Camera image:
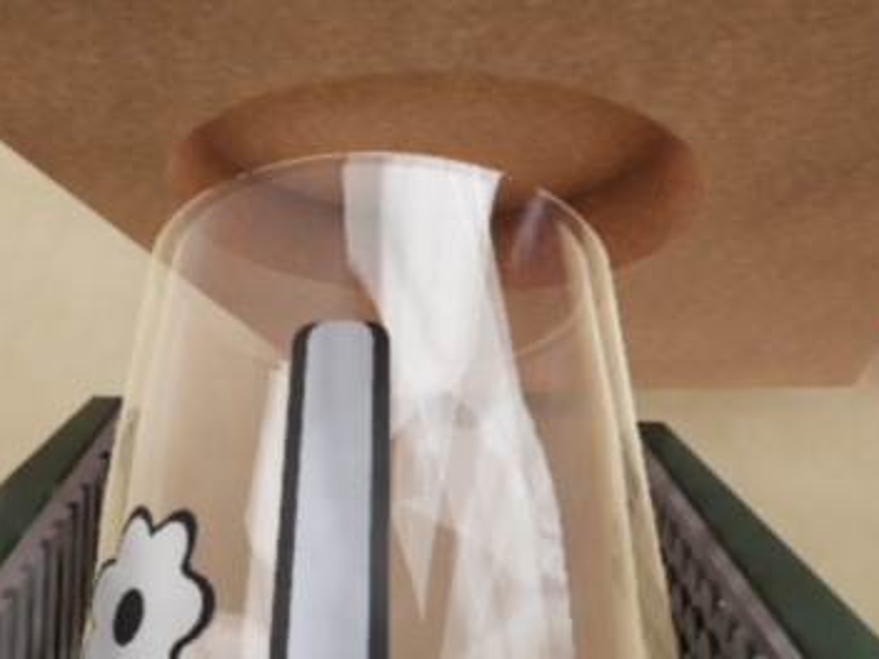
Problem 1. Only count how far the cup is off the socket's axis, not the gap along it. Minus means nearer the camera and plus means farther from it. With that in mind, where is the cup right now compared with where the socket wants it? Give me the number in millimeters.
+14.9 mm
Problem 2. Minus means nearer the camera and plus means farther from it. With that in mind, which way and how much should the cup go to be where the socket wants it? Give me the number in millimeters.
-14.9 mm
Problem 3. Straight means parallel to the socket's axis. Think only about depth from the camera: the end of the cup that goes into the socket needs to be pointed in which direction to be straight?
Toward the camera
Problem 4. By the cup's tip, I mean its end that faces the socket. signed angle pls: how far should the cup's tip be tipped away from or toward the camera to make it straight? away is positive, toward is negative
-10.5°
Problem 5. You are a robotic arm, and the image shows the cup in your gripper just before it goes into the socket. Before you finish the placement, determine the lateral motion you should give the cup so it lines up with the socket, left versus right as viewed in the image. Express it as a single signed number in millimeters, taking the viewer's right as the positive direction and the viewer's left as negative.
+7.2 mm
